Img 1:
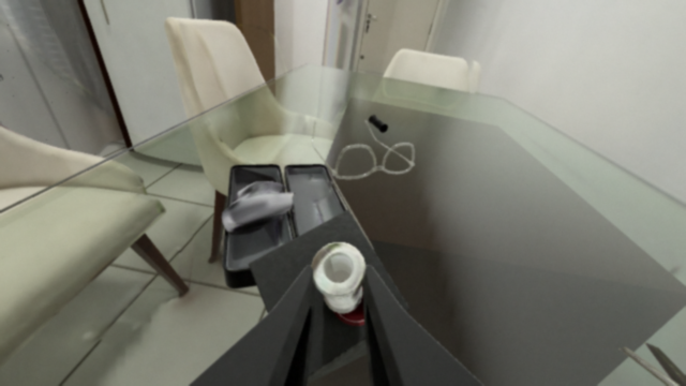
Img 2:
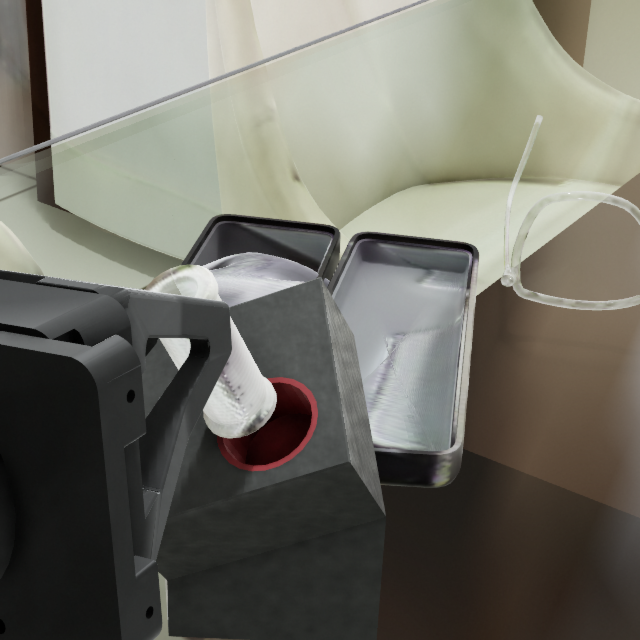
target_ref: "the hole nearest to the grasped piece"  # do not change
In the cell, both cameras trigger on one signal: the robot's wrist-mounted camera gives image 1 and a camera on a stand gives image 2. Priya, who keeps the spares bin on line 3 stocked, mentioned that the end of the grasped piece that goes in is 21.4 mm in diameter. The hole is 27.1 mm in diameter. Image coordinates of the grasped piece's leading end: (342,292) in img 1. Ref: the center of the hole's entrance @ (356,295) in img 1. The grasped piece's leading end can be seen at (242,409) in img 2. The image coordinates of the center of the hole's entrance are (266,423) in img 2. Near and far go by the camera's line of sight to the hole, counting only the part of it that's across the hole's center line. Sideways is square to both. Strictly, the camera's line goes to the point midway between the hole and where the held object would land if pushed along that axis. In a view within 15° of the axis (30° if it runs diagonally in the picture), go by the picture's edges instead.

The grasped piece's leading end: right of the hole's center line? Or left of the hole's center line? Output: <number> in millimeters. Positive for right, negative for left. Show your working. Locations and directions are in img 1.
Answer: Leading end at (342,292), hole at (356,295)
Gap along the axis ≈ 3.2 mm
Pushed straight in, it lands at (343,292)
Its miss has a component of 13.0 px left
Scale that way ≈ 1.78 px/mm
Offset = 13.0 / 1.78 = 7.3 mm
So: -7.3
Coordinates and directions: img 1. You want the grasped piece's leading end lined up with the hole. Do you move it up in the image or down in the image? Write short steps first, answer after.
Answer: Leading end at (342,292), hole at (356,295)
Gap along the axis ≈ 3.2 mm
Pushed straight in, it lands at (343,292)
Its miss has a component of 2.5 px up in the image
Scale that way ≈ 1.91 px/mm
Offset = 2.5 / 1.91 = 1.3 mm
So: down
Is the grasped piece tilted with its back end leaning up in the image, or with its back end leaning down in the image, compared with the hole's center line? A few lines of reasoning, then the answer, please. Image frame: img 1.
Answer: Leading end at (342,292)
30 mm back along its center line: (339,279)
If it were straight, that would be at (341,287)
The difference has a component of 7.3 px up in the image
At about 2.35 px/mm, that's 7.3 / 2.35 = 3.1 mm
Its back end leans asin(3.1 / 30) = 6° that way, so its leading end points down in the image
So: up
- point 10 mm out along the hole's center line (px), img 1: (356,293)
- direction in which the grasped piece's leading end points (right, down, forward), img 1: [0.05, 0.52, 0.86]
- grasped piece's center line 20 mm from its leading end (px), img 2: (216,365)
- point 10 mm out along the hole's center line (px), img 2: (253,404)
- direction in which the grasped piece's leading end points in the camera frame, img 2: [0.32, 0.65, 0.69]
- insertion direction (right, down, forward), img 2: [0.34, 0.57, 0.75]
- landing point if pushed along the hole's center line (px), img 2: (246,415)
